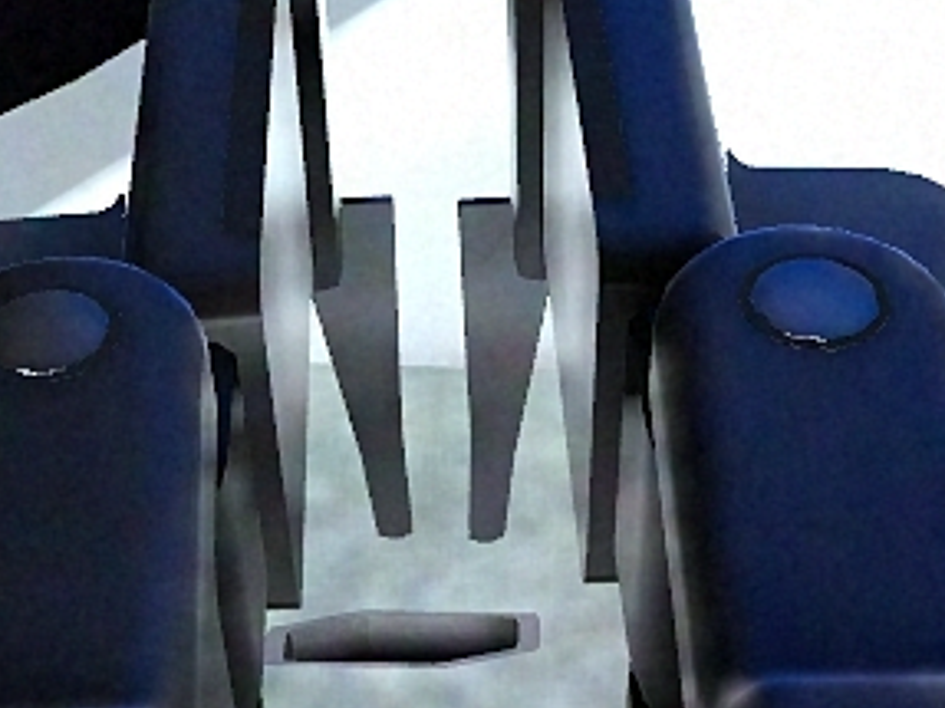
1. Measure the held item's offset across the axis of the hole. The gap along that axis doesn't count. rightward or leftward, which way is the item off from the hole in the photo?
rightward
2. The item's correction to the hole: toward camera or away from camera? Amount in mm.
Toward camera, 3.8 mm.
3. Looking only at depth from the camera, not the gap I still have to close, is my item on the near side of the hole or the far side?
It's on the far side.
